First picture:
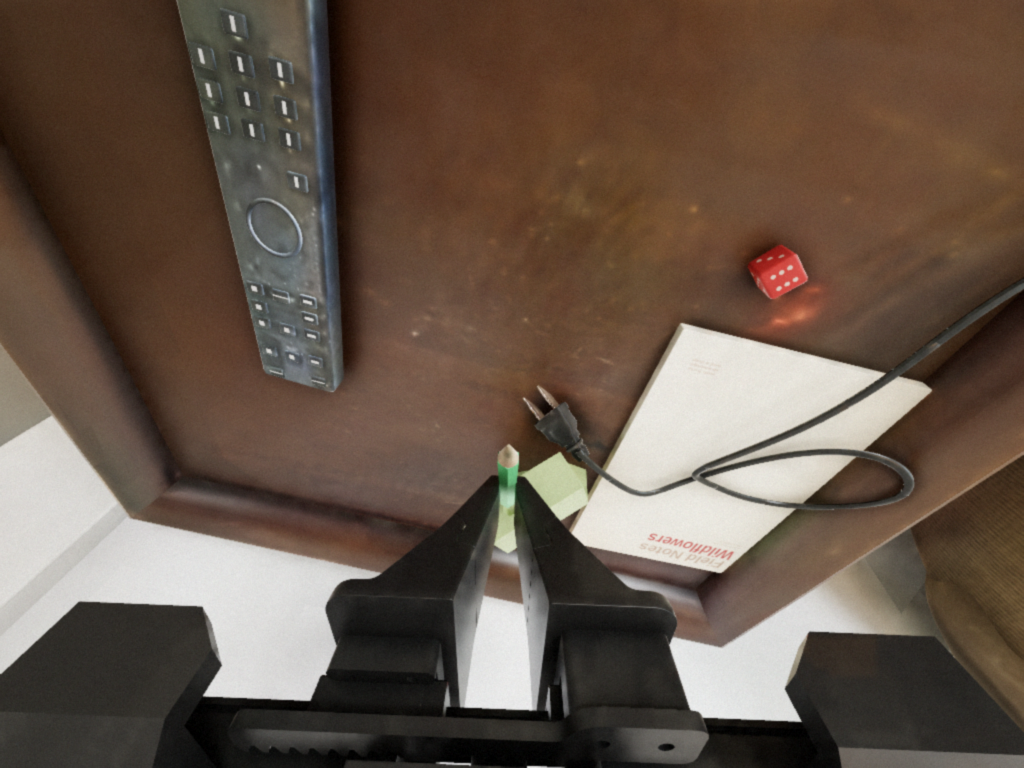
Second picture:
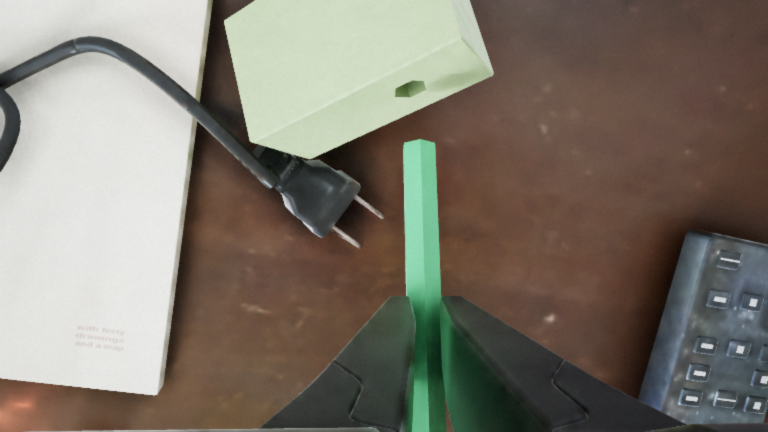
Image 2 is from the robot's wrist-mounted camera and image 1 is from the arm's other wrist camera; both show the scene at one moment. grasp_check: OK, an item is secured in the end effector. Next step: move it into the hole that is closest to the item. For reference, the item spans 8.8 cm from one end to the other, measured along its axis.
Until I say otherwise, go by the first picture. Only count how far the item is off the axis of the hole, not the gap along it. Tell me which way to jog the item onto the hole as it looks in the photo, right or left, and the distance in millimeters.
Left, 1.9 millimeters

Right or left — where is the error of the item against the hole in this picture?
Right

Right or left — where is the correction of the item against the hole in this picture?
Left

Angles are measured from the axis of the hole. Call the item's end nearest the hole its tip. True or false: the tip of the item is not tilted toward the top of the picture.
False

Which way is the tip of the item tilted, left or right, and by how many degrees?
Left, 14 degrees

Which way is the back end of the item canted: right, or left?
It's canted right.

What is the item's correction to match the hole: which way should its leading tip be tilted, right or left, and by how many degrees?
Right, 14 degrees
